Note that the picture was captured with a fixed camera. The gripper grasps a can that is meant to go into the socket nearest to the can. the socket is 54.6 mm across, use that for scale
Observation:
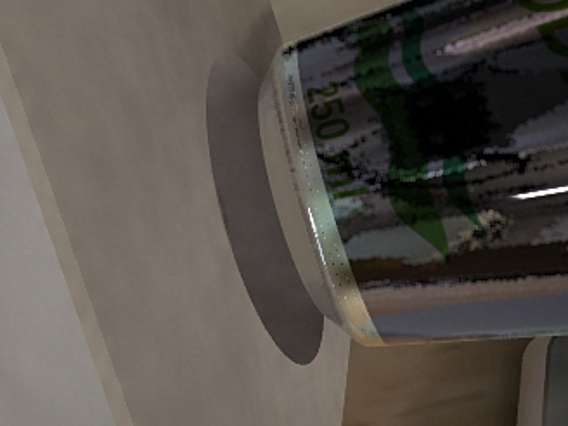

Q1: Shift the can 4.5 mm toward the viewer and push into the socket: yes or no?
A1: Yes. It's already straight, so go ahead.
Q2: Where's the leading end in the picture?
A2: (301,193)
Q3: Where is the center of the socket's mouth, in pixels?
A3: (274,198)
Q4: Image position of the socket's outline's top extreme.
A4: (236,55)
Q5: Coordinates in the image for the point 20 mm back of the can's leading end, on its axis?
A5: (425,165)
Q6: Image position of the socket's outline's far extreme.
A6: (305,191)
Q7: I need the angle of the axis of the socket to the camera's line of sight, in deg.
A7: 75
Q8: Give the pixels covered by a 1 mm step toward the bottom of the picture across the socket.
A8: 5.7
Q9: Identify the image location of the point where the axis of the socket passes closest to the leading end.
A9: (295,193)
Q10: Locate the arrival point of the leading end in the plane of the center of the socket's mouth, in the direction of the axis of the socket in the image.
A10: (281,197)
